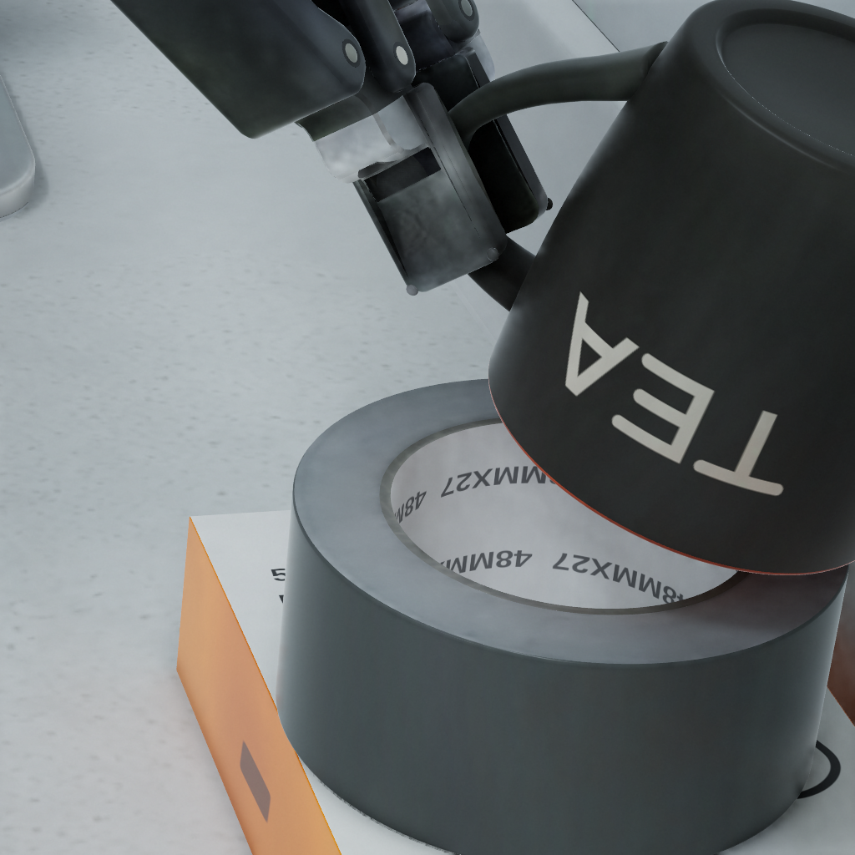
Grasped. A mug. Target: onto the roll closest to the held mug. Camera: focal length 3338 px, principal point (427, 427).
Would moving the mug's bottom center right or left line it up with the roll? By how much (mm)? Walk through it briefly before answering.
Bottom at (687, 440), roll at (572, 510)
Gap along the axis ≈ 18.9 mm
Pushed straight on, it lands at (674, 519)
Its miss has a component of 102.1 px right
Scale that way ≈ 4.82 px/mm
Offset = 102.1 / 4.82 = 21.2 mm
=> Left, 21.2 mm

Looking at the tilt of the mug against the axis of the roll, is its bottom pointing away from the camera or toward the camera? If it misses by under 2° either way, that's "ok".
Away
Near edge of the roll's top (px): (545, 658)
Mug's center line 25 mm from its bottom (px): (733, 342)
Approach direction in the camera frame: [-0.10, 0.87, 0.48]
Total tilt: 14°
